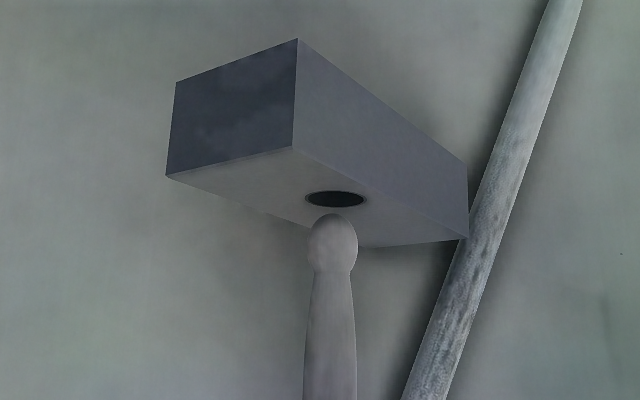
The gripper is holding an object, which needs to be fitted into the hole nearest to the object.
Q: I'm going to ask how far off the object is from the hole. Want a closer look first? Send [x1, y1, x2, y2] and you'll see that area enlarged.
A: [210, 120, 460, 370]
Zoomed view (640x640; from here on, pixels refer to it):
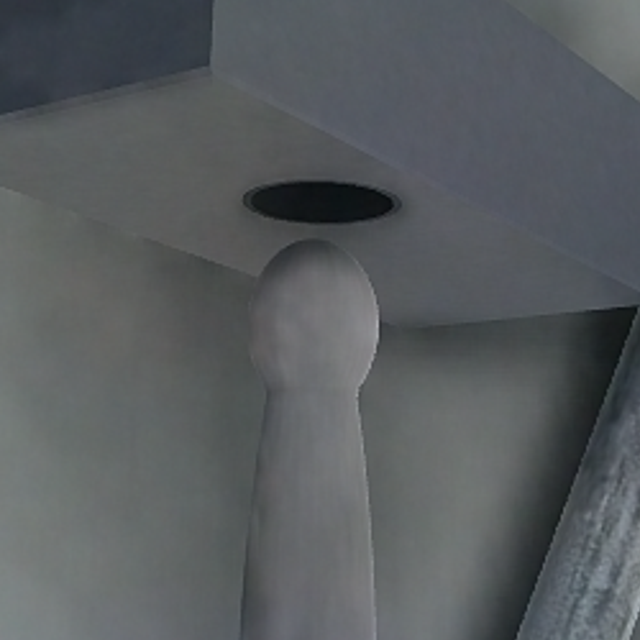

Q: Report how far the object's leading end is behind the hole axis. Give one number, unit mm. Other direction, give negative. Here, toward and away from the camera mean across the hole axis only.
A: 7.4

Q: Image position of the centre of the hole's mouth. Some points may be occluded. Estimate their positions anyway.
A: (321, 203)

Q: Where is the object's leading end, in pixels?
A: (314, 240)

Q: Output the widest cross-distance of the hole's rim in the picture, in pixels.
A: 143 px

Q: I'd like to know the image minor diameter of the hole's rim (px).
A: 40 px

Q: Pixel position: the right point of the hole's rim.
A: (393, 205)

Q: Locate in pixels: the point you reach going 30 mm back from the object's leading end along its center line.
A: (309, 509)

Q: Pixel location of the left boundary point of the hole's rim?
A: (250, 201)

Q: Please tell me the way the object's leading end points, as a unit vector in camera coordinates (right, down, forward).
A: [0.02, -0.96, 0.27]

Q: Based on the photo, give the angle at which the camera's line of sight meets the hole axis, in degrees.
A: 74°

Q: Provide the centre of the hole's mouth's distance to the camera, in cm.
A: 16.5 cm

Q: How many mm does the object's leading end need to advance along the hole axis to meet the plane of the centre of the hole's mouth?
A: 2.2 mm

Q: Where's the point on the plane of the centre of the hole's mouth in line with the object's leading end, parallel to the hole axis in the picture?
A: (314, 221)

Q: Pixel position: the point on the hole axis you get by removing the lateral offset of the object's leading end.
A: (321, 222)
